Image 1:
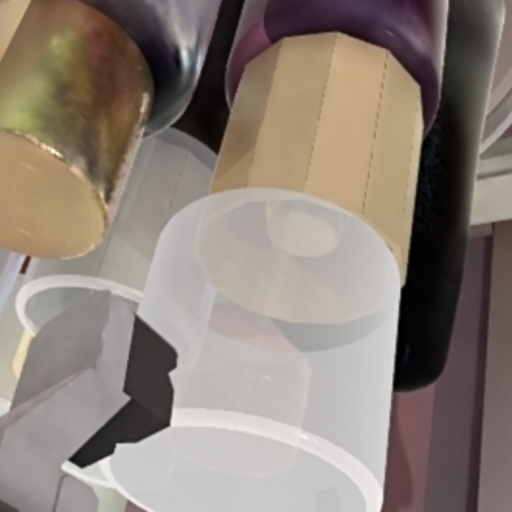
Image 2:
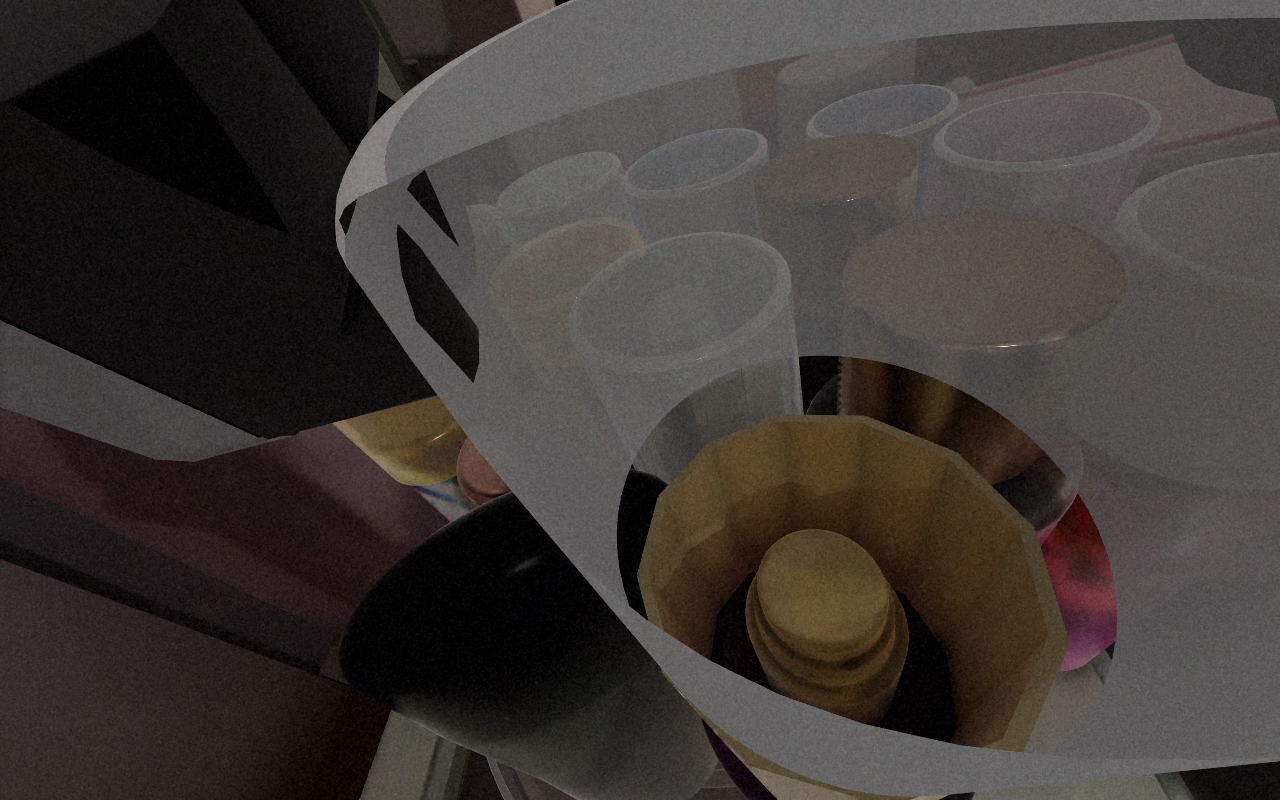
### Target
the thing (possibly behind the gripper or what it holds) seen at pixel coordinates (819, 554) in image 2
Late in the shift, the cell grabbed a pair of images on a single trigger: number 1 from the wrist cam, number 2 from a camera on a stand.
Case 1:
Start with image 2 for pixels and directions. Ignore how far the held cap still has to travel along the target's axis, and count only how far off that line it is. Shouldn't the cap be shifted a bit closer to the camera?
Yes
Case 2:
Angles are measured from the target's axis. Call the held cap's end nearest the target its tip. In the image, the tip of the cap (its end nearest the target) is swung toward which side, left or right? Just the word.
left
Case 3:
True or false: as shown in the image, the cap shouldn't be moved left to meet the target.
False
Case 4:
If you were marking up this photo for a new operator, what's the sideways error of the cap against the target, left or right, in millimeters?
Right, 1 mm
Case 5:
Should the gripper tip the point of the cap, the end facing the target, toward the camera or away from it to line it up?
Toward the camera
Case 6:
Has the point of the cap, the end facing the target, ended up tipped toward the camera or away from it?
Away from it
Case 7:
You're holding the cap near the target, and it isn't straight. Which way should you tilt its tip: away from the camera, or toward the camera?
toward
